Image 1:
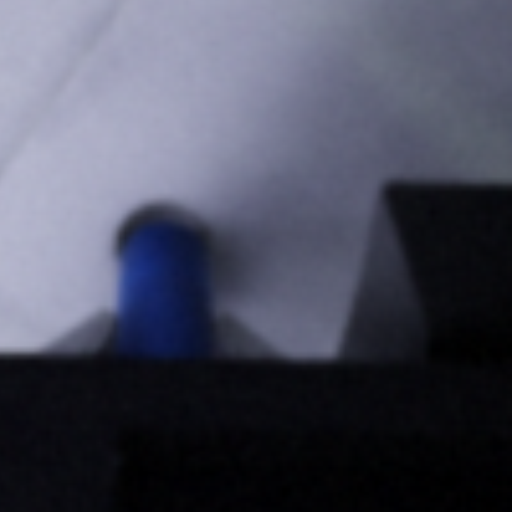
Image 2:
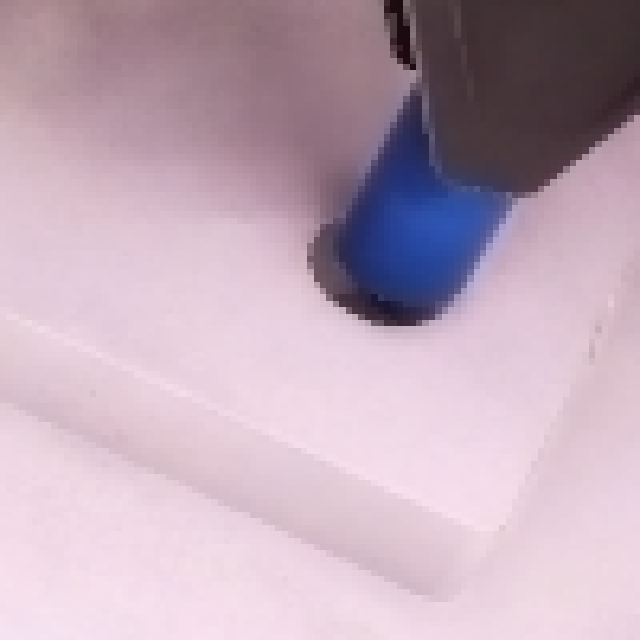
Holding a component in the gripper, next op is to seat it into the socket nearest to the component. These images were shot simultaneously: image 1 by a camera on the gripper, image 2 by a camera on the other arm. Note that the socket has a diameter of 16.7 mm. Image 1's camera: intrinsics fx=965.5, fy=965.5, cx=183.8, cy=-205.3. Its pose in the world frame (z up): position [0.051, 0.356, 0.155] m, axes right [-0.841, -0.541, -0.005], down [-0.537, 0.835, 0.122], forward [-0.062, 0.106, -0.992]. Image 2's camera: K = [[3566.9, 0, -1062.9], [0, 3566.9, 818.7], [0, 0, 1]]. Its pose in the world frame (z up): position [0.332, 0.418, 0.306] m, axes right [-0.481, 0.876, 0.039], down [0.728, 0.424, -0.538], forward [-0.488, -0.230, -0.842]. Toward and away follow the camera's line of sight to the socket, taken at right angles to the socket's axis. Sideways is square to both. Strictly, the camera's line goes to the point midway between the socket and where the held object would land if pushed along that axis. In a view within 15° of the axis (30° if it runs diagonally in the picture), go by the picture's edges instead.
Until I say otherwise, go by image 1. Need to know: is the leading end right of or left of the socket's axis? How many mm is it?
Right, 0.5 mm
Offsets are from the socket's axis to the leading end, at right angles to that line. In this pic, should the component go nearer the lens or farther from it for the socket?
Nearer
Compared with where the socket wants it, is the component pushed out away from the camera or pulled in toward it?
Pushed out
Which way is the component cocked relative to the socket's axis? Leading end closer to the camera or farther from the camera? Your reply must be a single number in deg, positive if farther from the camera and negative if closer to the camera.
-0.2
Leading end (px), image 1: (165, 263)
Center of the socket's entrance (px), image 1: (163, 248)
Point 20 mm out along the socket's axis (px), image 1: (160, 323)
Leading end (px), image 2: (401, 256)
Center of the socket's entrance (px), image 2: (382, 269)
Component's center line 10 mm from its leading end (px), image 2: (434, 197)
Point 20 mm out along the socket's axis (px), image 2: (450, 150)
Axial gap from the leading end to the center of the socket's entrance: 1.8 mm
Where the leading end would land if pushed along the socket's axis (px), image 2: (395, 266)
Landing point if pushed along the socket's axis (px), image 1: (166, 256)
